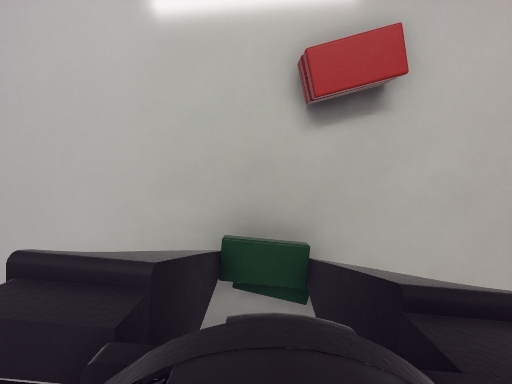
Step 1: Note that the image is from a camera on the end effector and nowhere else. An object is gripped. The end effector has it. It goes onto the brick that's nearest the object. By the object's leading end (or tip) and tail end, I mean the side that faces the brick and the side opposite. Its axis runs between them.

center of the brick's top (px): (274,280)
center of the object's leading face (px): (263,259)
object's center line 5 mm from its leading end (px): (264,262)
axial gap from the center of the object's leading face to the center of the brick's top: 7 mm
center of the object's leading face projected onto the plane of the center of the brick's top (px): (263,253)
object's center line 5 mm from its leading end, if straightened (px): (264,263)
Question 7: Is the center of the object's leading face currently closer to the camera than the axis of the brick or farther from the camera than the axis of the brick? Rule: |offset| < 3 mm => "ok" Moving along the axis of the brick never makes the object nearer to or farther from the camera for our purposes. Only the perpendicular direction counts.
closer
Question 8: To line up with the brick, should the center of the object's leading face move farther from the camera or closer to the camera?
farther
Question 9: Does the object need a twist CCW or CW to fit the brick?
It needs a 9° twist CW.
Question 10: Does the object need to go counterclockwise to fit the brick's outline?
No
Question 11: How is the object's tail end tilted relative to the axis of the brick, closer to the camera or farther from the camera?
closer
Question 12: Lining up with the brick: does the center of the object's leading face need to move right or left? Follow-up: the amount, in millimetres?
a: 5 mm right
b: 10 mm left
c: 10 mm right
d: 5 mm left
a
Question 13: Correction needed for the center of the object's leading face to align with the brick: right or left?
right
